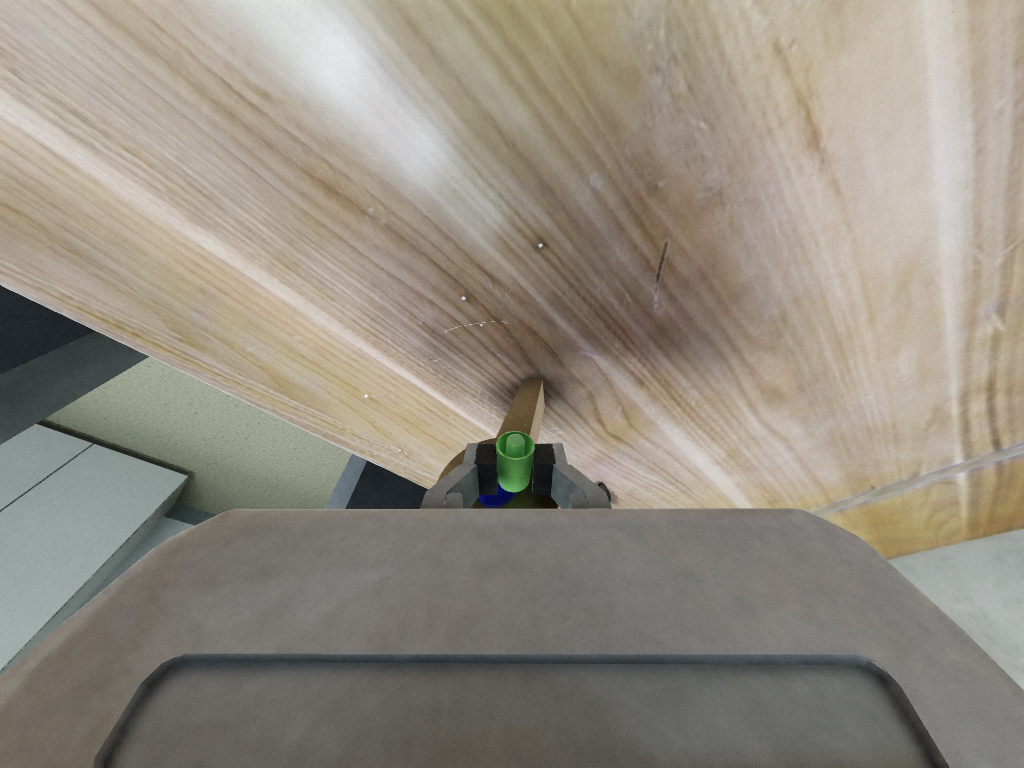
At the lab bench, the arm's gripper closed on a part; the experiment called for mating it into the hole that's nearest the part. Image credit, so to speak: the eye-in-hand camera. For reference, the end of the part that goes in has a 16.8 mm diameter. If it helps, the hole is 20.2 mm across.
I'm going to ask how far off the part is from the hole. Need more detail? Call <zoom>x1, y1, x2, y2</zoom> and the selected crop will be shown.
<zoom>430, 400, 580, 550</zoom>
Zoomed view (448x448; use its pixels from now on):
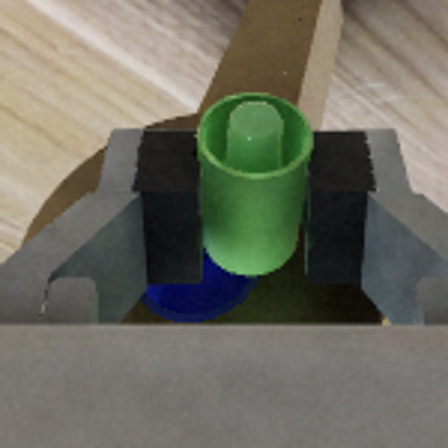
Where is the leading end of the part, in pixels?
[249, 234]
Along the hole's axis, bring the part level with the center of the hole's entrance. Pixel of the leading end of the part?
[254, 256]
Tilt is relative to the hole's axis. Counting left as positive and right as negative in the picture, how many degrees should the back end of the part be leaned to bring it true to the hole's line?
10°
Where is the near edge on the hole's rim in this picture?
[209, 311]
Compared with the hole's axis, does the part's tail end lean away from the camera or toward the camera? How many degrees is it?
1 degree away
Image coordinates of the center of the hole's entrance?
[197, 257]
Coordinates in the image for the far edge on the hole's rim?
[186, 209]
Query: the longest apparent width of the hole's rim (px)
120
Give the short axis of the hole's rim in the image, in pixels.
102
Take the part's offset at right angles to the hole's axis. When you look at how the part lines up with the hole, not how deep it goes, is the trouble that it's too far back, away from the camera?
No
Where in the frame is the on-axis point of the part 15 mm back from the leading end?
[252, 173]
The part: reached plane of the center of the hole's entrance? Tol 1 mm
no
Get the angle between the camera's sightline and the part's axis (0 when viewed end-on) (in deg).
37
